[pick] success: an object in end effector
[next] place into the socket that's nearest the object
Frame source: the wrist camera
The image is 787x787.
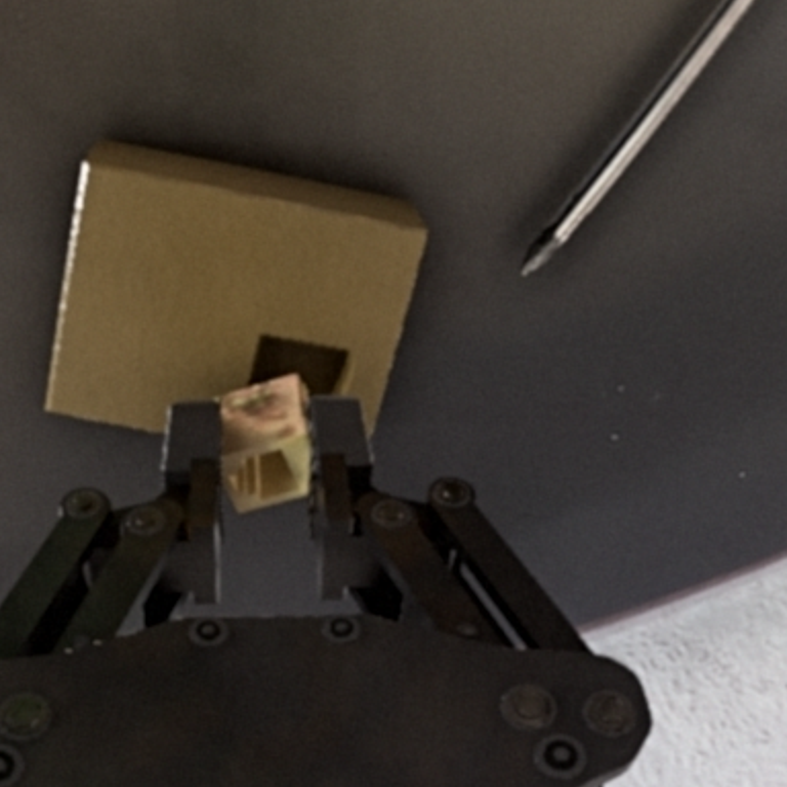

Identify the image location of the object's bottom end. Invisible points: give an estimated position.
(267, 413)
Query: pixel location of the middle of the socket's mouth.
(300, 378)
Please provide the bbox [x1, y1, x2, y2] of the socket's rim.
[244, 334, 354, 420]
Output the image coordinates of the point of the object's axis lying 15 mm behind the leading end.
(271, 471)
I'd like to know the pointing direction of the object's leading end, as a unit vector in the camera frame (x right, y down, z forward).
[-0.02, -0.52, 0.85]
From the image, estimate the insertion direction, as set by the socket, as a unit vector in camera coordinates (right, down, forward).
[0.00, -0.32, 0.95]
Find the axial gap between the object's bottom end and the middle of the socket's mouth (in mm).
13.1 mm
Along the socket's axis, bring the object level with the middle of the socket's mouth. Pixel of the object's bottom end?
(266, 382)
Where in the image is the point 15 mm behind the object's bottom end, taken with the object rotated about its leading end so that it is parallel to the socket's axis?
(270, 454)
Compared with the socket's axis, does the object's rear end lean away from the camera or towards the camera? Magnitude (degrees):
Away, 13.0 degrees
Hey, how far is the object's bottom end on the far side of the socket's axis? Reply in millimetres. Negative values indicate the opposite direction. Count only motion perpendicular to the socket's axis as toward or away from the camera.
0.0
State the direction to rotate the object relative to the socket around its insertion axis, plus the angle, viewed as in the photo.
clockwise, 31.7°
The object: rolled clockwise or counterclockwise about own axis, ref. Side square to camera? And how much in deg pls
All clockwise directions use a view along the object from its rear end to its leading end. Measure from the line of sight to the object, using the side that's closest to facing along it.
Counterclockwise, 16.5 degrees
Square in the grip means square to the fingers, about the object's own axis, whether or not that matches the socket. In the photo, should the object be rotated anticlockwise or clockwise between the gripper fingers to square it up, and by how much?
It should be rotated 18.5° clockwise between the fingers.
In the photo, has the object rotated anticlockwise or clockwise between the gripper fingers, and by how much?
It has rotated 18.5° anticlockwise between the fingers.
